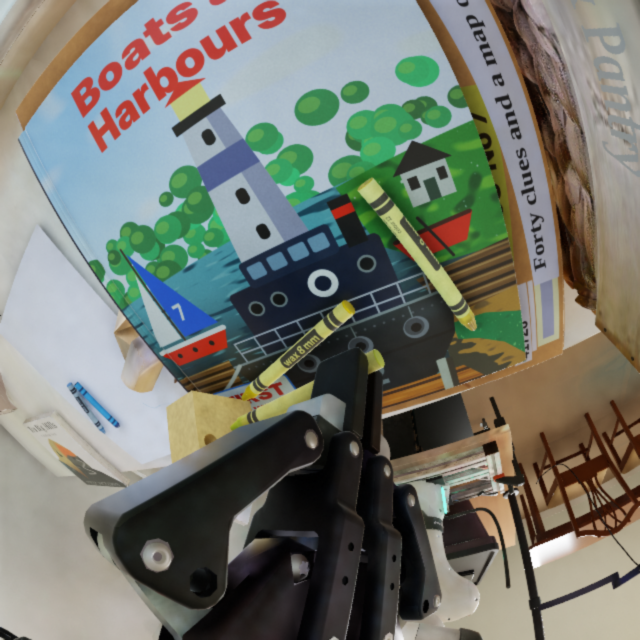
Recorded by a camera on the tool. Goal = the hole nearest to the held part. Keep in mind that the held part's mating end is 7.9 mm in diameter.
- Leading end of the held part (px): (231, 428)
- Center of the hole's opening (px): (210, 441)
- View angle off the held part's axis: 42.8°
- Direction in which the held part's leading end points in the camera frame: [-0.78, 0.48, 0.41]
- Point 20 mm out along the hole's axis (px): (234, 431)
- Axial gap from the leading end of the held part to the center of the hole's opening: 6.9 mm
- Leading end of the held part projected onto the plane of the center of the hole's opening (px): (223, 432)
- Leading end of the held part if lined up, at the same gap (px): (218, 438)
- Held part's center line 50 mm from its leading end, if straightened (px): (301, 395)
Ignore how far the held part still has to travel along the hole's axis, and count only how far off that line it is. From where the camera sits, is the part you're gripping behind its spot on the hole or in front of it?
Behind
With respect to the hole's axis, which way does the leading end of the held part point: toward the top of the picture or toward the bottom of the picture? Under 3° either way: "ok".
ok
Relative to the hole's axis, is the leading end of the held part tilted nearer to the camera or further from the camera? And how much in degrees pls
Further, 1.3°
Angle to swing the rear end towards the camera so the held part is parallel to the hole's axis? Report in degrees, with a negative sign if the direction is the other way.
-1.3
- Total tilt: 1.4°
